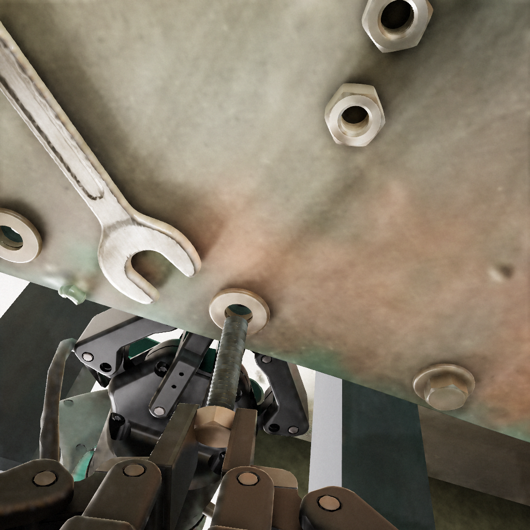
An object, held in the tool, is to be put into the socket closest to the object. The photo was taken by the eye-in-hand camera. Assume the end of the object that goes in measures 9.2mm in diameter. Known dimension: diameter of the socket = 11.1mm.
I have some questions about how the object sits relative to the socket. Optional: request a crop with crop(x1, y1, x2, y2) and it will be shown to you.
crop(170, 290, 300, 420)
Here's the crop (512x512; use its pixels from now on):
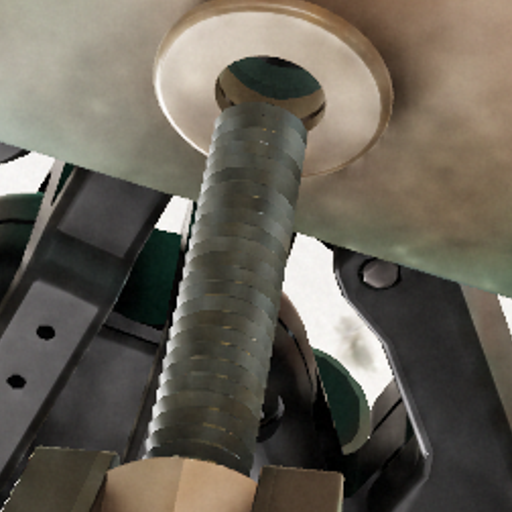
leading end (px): [262, 127]
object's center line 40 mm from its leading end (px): [189, 504]
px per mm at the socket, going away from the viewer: 7.4
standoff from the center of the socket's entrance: 5.1 mm
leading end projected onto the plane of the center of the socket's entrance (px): [271, 91]
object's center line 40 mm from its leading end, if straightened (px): [173, 475]
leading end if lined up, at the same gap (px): [261, 132]

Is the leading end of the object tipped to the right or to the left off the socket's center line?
left

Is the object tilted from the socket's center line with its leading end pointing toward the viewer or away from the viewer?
toward
